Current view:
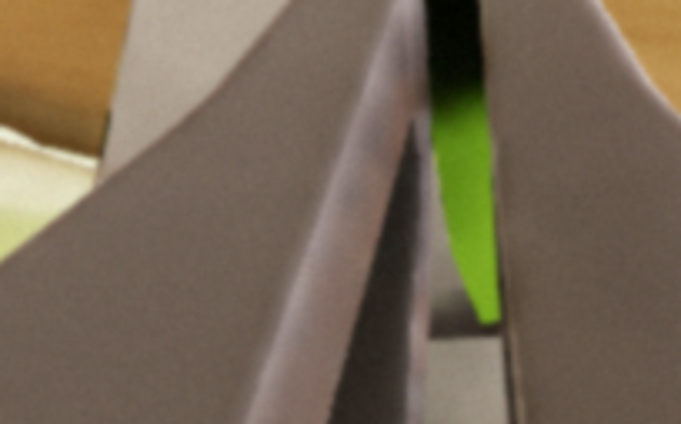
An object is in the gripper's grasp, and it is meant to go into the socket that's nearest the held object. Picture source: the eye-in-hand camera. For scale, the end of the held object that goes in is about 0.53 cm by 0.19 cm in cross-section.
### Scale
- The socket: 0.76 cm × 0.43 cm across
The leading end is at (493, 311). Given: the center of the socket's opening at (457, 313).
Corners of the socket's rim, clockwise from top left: (408, 291), (507, 286), (508, 336), (407, 341)
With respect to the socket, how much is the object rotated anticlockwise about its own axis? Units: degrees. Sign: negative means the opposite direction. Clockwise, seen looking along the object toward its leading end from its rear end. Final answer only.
11.1
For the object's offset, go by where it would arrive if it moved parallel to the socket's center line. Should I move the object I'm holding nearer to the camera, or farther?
I should move it farther.
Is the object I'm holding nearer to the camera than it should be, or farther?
It's nearer than it should be.
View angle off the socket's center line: 34.6°
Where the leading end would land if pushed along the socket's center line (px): (496, 331)
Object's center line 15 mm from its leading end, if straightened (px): (473, 180)
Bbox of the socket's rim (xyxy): [407, 286, 508, 341]
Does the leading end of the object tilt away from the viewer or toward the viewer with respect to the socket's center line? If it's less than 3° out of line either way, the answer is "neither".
Toward
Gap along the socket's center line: 0.003 m
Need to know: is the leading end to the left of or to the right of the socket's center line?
Right
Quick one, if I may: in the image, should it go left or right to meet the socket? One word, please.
left
